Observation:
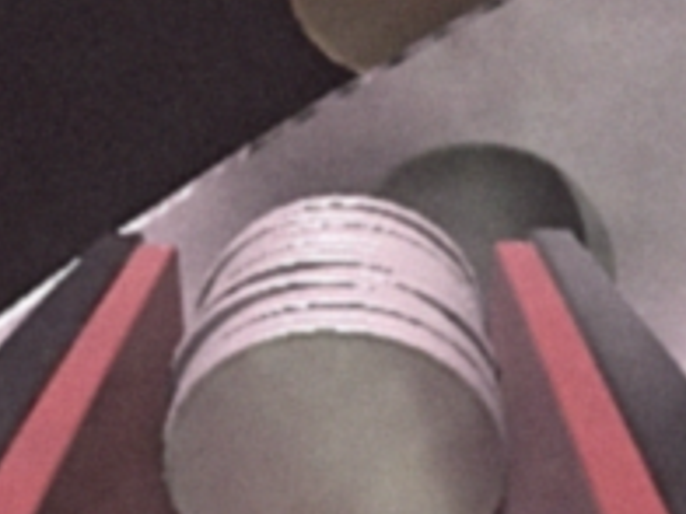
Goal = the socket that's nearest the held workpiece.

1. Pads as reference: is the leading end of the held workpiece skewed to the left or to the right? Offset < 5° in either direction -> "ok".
ok
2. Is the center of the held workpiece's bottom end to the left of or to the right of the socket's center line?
Left
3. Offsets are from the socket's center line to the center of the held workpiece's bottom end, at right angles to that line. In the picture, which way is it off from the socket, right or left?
left
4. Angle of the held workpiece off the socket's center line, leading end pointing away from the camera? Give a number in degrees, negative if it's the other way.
-12
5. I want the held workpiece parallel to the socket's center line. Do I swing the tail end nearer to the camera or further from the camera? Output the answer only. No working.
Nearer
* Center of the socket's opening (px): (477, 282)
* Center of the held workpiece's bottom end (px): (339, 324)
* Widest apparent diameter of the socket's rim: 284 px
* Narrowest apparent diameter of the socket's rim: 268 px
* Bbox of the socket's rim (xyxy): [333, 142, 615, 411]
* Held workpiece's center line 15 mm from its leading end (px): (334, 423)
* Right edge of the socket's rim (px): (616, 258)
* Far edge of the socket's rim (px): (497, 413)
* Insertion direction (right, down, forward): [-0.02, -0.38, 0.92]
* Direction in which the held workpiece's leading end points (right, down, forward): [-0.01, -0.58, 0.82]
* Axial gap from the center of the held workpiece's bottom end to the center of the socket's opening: 7 mm
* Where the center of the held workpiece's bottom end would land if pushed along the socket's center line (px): (341, 302)
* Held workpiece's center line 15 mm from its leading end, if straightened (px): (335, 385)
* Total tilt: 13°
